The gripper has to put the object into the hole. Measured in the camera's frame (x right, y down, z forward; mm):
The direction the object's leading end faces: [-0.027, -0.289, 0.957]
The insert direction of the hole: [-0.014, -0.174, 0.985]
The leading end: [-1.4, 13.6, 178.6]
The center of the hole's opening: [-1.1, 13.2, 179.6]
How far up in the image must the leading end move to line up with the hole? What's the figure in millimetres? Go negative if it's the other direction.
0.2
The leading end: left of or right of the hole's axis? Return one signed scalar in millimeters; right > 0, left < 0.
-0.4
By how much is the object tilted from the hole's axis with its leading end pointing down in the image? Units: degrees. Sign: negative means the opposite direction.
-7
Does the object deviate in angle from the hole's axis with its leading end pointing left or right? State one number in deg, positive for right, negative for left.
-1
